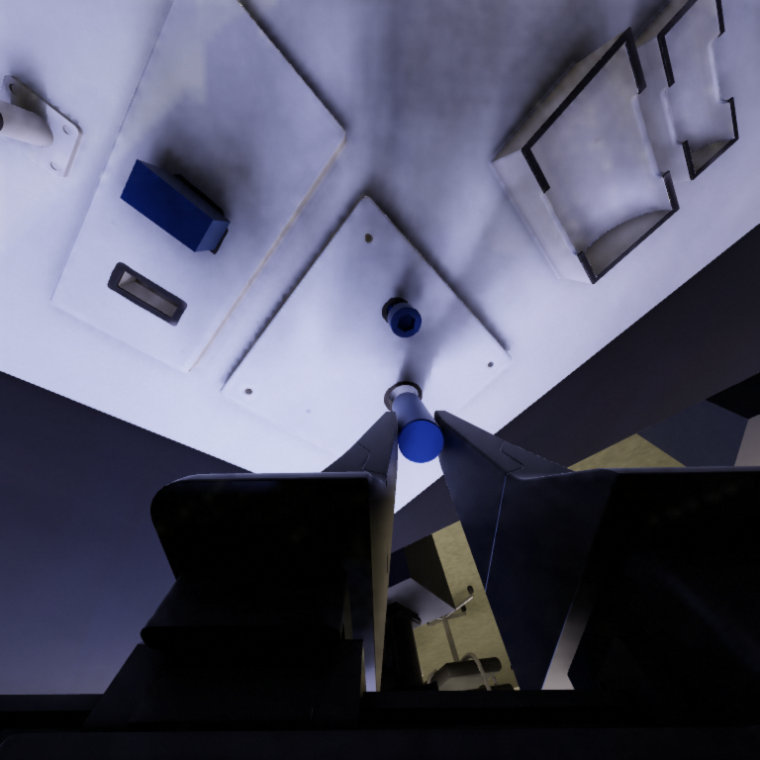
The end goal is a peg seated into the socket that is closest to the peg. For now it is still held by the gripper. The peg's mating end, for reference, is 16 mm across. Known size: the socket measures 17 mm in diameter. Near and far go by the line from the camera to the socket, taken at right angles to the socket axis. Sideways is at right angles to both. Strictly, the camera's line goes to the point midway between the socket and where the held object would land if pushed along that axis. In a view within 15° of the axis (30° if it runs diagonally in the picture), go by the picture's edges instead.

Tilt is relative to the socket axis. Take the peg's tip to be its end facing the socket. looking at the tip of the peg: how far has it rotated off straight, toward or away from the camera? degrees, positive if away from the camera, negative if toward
+23.9°
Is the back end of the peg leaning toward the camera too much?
Yes
